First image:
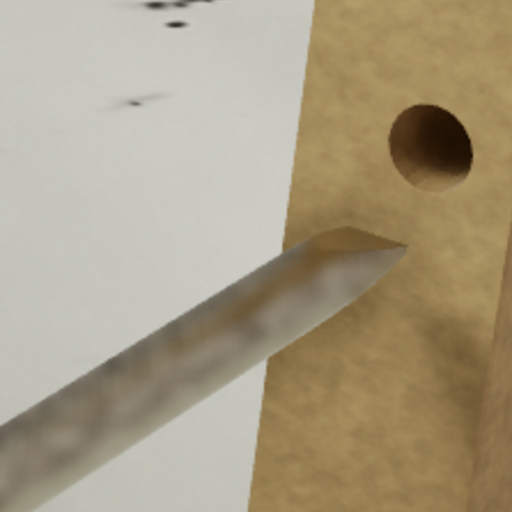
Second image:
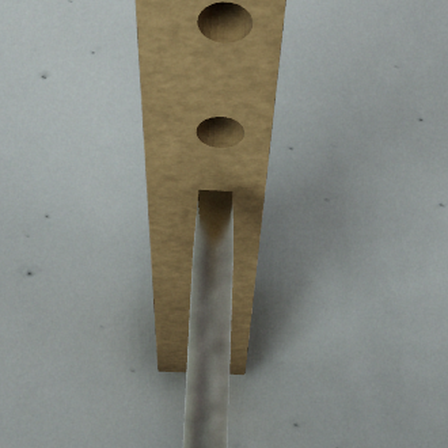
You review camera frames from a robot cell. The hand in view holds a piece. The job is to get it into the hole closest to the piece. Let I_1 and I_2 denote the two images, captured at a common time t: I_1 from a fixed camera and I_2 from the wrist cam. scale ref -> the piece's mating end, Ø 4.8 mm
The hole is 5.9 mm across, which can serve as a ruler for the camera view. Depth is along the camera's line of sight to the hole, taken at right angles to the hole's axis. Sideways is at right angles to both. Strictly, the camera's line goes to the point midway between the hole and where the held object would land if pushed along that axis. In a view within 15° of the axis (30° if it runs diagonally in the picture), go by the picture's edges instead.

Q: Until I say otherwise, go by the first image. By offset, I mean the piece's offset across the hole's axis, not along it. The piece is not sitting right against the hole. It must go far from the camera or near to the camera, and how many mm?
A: Near to the camera, by 4 mm.
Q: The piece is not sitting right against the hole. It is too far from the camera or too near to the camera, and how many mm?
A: Too far from the camera, by 4 mm.
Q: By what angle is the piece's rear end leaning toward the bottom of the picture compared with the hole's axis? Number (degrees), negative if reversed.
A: 0
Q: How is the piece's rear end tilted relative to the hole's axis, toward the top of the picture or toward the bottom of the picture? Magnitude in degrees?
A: 0 degrees
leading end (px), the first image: (377, 240)
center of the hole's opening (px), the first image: (430, 148)
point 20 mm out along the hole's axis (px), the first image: (277, 244)
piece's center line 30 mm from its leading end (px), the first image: (129, 396)
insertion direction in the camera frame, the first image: [0.38, -0.33, 0.87]
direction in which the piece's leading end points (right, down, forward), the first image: [0.38, -0.32, 0.87]
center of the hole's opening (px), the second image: (220, 132)
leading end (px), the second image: (215, 191)
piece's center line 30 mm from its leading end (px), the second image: (206, 415)
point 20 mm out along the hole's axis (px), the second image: (214, 273)
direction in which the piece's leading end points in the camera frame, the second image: [0.03, -0.89, 0.46]
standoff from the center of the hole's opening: 5 mm
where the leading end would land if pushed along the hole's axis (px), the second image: (217, 156)
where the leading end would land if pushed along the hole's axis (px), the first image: (416, 214)
